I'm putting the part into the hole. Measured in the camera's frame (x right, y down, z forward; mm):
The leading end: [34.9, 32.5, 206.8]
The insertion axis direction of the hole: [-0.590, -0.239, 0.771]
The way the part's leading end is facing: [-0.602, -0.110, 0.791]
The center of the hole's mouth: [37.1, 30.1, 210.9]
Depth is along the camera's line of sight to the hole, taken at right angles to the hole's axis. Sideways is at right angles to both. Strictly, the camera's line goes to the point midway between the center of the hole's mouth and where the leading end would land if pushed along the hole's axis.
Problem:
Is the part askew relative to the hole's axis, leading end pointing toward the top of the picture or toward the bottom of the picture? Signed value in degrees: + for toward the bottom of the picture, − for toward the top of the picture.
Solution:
7
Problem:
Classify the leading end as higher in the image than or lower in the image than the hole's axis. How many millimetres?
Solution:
lower, 3.3 mm
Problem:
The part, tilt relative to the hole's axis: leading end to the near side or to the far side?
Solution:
far side
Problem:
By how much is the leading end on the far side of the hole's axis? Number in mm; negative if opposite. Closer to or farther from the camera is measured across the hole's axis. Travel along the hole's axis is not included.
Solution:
-3.2
